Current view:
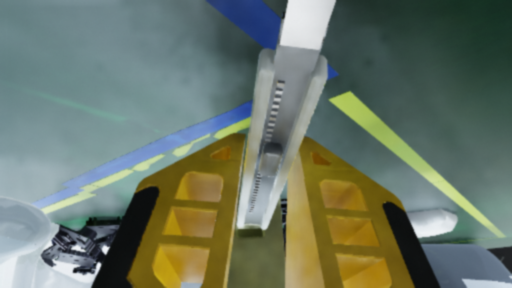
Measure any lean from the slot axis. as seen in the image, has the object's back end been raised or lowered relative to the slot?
it's been raised.

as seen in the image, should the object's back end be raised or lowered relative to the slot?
it should be lowered.

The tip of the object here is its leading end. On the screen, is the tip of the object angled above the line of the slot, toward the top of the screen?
No

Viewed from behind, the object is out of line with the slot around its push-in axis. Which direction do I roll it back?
Counterclockwise
